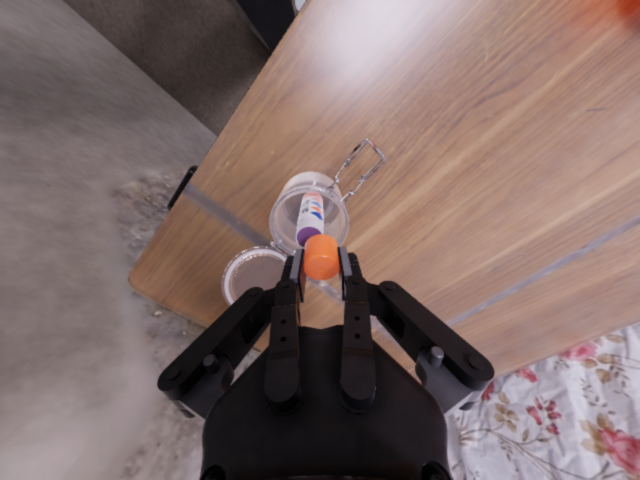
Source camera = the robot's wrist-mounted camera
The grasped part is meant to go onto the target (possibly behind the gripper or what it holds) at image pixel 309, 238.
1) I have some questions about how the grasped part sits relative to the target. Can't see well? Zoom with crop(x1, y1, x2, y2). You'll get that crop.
crop(270, 200, 370, 300)
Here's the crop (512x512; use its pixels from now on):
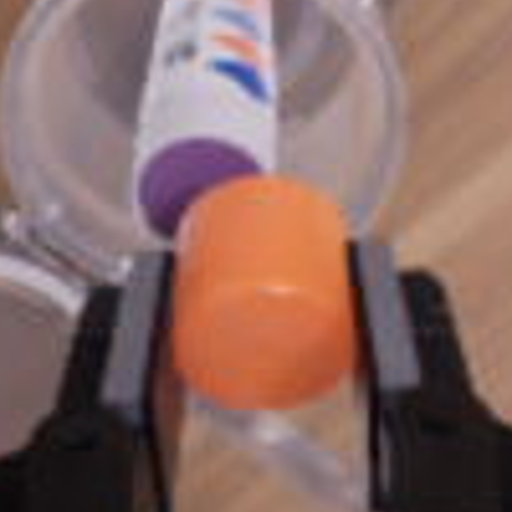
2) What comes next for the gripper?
Tilt the grasped part's tail end 9° toward the camera, pivoting on its leading end. Shift the grasped part 10 mm left. Then guide it straight on.
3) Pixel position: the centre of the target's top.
[202, 197]
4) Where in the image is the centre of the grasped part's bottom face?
[262, 241]
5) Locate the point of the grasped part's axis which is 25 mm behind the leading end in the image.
[264, 355]
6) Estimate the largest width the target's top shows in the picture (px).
145 px
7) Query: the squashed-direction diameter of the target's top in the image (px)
124 px
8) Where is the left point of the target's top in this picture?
[129, 195]
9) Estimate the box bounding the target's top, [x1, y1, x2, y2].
[130, 133, 274, 257]
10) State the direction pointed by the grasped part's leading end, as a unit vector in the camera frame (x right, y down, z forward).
[-0.01, -0.62, 0.78]
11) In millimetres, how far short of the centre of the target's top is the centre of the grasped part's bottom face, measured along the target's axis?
14 mm
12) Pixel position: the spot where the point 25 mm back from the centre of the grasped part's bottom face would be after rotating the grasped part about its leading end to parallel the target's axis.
[263, 335]
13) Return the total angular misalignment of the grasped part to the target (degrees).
9°
